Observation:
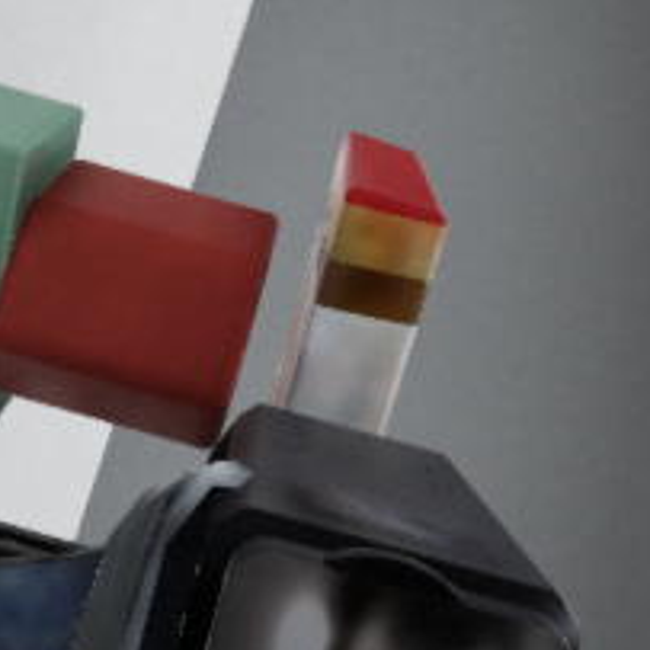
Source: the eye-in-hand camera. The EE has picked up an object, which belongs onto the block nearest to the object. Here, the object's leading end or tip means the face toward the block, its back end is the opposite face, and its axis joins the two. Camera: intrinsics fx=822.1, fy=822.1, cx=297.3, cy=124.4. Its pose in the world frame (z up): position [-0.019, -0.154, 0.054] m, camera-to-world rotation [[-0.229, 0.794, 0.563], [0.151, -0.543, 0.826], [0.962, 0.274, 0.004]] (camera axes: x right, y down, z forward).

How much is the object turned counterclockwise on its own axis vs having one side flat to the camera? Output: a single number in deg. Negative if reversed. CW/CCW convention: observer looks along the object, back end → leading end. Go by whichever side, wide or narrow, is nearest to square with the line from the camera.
26
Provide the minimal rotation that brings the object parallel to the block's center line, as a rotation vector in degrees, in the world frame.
[0, 1, 0]
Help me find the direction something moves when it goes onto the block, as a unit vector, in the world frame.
[0.00, 0.00, -1.00]
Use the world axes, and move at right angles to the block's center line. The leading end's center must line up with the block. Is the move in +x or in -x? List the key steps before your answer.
Move down in the image ≈ -0.2 mm, along [0.66, -0.75, 0.00]
Move away from the camera ≈ -3.6 mm, along [0.75, 0.66, 0.00]
x: -0.2 × 0.66 + -3.6 × 0.75 = -2.8 mm
=> -x
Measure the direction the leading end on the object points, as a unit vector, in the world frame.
[0.02, 0.00, -1.00]
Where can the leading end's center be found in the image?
(291, 341)
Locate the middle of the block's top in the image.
(249, 328)
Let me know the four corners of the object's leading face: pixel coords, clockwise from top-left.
(346, 124), (345, 188), (223, 611), (256, 441)
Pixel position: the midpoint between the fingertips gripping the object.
(274, 555)
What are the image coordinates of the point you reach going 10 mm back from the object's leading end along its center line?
(342, 355)
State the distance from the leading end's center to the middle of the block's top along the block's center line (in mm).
8.2
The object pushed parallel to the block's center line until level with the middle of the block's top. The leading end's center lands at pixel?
(249, 329)
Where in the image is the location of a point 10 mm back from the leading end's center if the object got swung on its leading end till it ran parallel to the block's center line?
(342, 356)
